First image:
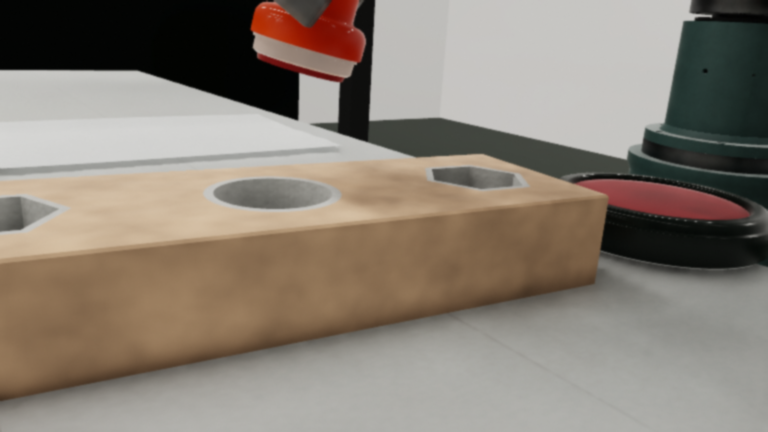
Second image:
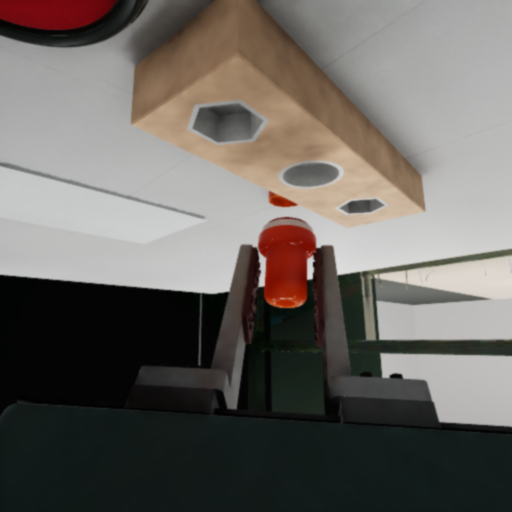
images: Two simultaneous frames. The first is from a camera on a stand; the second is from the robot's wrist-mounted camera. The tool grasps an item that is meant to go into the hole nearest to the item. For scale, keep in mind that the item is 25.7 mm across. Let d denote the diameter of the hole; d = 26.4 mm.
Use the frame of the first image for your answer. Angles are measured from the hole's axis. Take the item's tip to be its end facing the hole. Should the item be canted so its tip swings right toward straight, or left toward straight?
Right
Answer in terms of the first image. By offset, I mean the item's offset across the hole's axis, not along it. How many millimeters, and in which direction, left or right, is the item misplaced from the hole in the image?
5.7 mm, right
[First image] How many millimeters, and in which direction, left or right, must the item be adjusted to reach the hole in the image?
5.7 mm, left
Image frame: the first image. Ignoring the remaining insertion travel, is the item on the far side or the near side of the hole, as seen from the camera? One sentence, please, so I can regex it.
It is on the far side.
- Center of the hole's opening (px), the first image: (273, 192)
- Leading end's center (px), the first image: (300, 69)
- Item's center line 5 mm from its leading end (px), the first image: (305, 48)
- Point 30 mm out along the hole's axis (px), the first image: (274, 55)
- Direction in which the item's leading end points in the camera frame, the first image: [-0.28, 0.93, 0.25]
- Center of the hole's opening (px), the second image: (310, 175)
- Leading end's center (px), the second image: (287, 228)
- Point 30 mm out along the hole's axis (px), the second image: (313, 236)
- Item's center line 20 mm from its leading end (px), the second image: (286, 269)
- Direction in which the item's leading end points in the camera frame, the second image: [0.06, -0.90, 0.42]
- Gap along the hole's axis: 26.6 mm
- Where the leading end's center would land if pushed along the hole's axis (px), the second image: (286, 174)
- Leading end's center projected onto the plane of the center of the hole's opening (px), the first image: (298, 181)
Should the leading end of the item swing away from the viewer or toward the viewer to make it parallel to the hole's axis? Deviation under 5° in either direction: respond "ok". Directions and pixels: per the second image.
Toward
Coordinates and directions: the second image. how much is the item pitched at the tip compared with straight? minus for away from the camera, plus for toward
-13°
